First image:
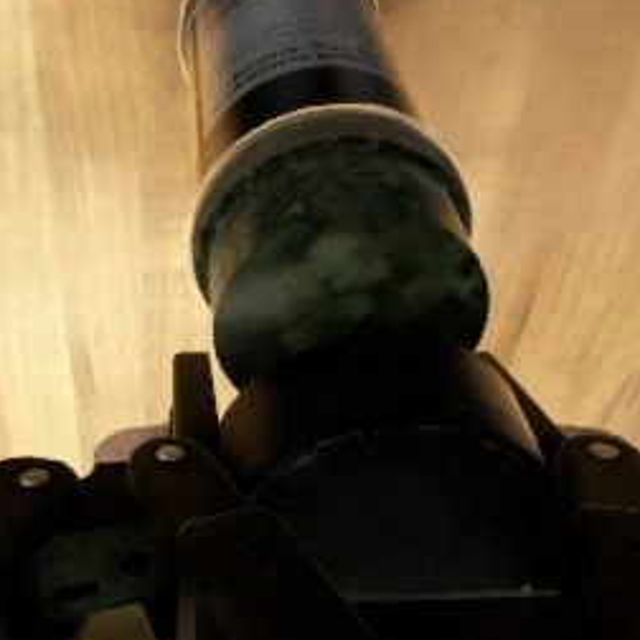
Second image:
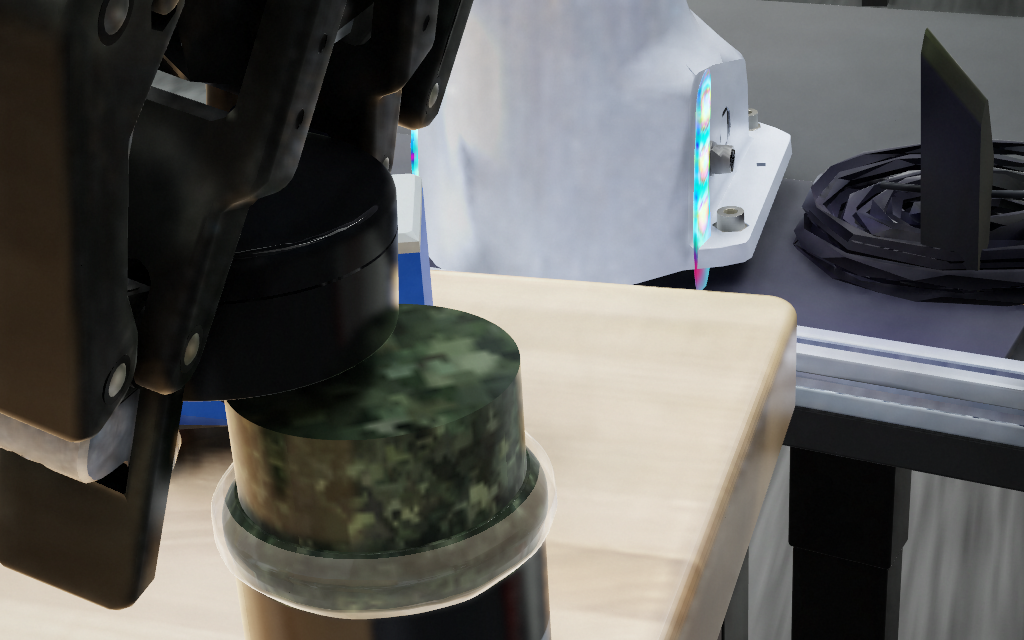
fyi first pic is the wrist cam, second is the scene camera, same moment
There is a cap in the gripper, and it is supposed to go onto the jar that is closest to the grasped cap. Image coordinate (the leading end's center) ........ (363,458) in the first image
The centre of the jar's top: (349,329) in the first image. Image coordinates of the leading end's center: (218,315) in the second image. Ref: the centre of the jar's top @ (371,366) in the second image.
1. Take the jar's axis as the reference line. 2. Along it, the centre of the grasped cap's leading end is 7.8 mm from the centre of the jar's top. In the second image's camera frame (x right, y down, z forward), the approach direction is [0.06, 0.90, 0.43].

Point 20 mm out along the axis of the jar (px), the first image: (372,423)
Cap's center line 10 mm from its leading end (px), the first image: (374,503)
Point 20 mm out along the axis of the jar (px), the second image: (358,233)
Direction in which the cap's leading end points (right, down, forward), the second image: [-0.02, 0.90, 0.44]
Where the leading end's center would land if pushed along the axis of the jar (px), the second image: (225,366)
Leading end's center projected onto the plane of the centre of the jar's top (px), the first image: (355,423)

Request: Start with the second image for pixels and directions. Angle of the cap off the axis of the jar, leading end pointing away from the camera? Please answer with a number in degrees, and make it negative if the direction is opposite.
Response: 1

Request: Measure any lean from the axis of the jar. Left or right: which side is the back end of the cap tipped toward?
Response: Right

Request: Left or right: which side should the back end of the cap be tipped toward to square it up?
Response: Left

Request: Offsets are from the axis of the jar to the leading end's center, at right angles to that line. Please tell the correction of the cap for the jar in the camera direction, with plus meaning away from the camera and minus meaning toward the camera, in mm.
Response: -5.9 mm
